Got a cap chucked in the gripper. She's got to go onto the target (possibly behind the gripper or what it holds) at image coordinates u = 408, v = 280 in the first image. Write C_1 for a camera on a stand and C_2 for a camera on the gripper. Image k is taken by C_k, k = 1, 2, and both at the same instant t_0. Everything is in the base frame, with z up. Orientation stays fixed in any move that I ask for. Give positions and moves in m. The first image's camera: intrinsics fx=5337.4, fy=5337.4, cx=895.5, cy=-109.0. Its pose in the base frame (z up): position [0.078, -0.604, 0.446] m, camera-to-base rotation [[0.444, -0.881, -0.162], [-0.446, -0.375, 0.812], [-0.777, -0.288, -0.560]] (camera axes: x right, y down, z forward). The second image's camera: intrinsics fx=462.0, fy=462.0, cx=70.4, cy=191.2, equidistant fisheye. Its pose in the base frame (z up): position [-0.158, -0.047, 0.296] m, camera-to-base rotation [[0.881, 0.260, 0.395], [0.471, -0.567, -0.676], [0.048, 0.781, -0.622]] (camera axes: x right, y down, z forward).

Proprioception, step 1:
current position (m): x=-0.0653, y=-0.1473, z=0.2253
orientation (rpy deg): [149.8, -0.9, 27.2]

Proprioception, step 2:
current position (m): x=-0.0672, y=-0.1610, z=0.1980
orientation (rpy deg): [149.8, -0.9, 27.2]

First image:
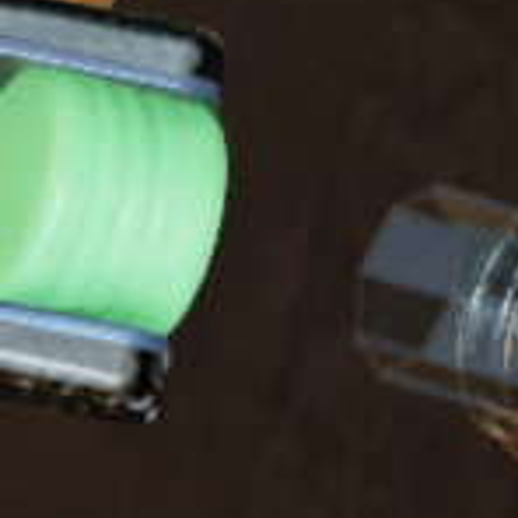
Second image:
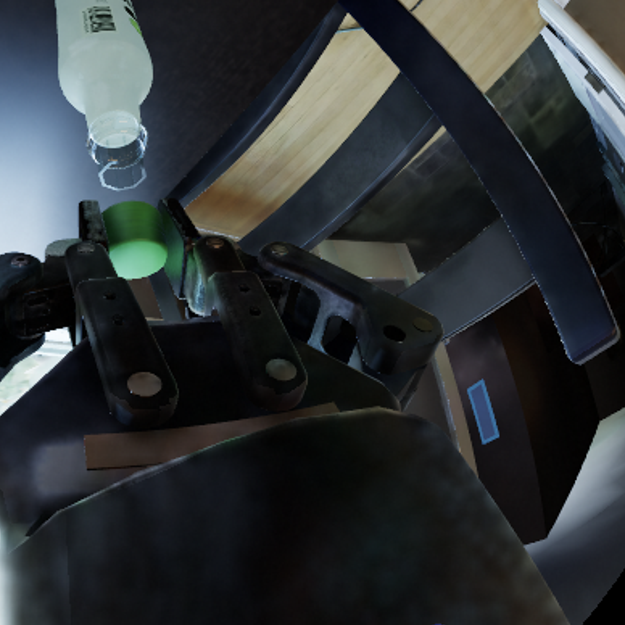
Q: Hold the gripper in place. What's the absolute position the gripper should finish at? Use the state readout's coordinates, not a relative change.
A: x=-0.0672, y=-0.1610, z=0.1980

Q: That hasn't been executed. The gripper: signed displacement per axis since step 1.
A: x=-0.0019, y=-0.0137, z=-0.0273

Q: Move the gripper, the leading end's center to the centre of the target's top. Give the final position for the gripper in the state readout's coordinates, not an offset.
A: x=-0.0647, y=-0.1632, z=0.1720
